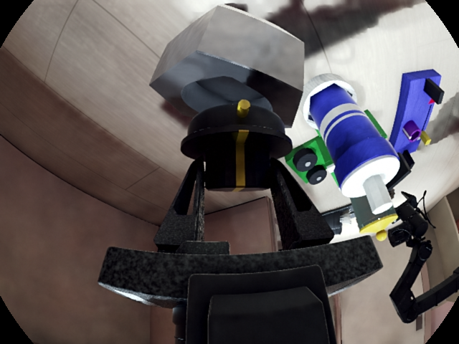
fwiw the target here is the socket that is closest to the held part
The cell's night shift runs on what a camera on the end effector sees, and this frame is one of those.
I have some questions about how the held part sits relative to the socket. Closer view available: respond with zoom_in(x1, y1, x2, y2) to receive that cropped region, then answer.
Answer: zoom_in(170, 10, 440, 280)
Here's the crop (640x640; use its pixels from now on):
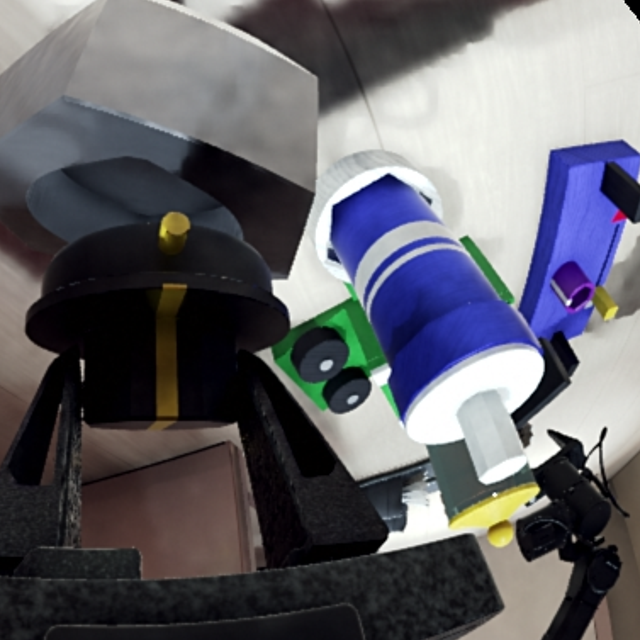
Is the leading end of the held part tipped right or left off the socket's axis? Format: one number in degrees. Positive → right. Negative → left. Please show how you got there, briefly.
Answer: Leading end at (156, 276)
30 mm back along its center line: (158, 371)
If it were straight, that would be at (137, 370)
The difference has a component of 19.8 px right
At about 3.38 px/mm, that's 19.8 / 3.38 = 5.9 mm
Its rear end leans asin(5.9 / 30) = 11° that way, so its leading end points left
=> -11
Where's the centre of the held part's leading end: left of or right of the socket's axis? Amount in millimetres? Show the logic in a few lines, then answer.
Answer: Leading end at (156, 276), socket at (132, 225)
Gap along the axis ≈ 23.1 mm
Pushed straight in, it lands at (170, 212)
Its miss has a component of 33.6 px right
Scale that way ≈ 2.91 px/mm
Offset = 33.6 / 2.91 = 11.5 mm
=> 11.5 mm right
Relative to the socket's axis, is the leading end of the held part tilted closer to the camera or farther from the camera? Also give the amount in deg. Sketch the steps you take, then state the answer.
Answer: If it were straight, the held part would be seen about 72° from end-on
It's seen about 66° from end-on
Its rear end leans 72 - 66 = 6° closer to the camera, so its leading end points farther from the camera
=> 6 degrees farther
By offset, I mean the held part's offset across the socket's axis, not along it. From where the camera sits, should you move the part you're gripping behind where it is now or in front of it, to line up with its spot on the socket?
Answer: Behind
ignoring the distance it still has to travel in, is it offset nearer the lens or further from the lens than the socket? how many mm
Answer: nearer the lens, 17.0 mm
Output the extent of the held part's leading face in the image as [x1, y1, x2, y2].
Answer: [46, 220, 266, 311]
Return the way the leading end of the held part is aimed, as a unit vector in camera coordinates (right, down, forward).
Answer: [0.00, -0.99, 0.16]
